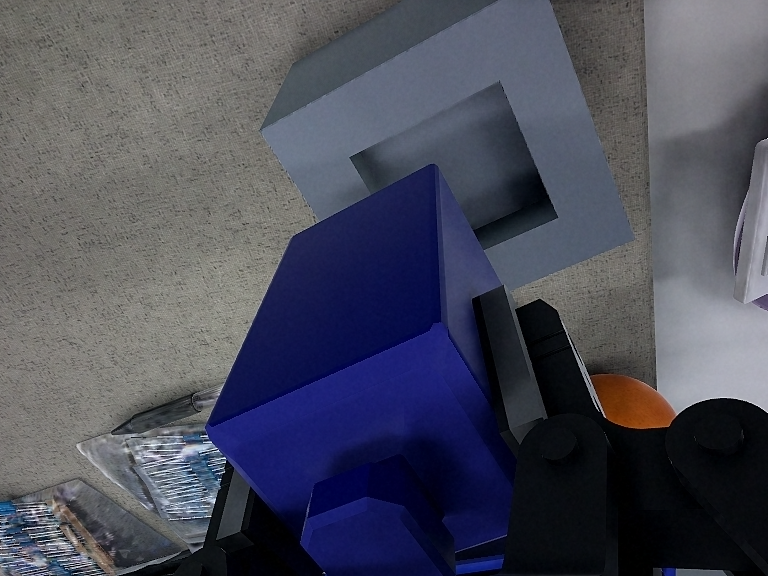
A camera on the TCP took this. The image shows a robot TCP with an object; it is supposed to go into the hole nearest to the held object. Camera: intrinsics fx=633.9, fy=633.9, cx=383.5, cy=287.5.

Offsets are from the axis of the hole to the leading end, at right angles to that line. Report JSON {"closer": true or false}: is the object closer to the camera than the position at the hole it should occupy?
{"closer": false}

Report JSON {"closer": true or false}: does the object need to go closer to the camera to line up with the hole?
{"closer": true}

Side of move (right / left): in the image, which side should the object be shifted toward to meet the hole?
Right

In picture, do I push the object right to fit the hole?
Yes

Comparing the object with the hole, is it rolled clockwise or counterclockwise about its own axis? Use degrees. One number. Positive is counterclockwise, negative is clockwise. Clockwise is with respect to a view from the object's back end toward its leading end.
2

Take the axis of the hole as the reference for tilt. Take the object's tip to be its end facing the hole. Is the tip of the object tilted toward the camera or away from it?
away

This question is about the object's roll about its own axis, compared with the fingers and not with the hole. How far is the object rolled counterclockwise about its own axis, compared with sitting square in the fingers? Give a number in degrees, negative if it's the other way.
0

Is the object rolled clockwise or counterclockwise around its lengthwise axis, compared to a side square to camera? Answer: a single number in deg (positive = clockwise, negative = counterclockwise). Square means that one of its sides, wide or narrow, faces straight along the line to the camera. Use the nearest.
-33

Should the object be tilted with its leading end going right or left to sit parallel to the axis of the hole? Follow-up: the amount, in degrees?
2° left

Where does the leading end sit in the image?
(400, 267)

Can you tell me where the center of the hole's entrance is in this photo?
(456, 188)

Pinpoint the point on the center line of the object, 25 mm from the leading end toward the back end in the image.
(397, 314)

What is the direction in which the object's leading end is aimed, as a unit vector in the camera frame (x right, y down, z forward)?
[0.06, -0.48, 0.88]

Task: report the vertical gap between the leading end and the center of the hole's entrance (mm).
34.2

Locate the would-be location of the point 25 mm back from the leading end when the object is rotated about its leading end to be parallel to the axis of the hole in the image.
(401, 322)

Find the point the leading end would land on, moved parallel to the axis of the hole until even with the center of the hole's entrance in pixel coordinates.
(399, 210)
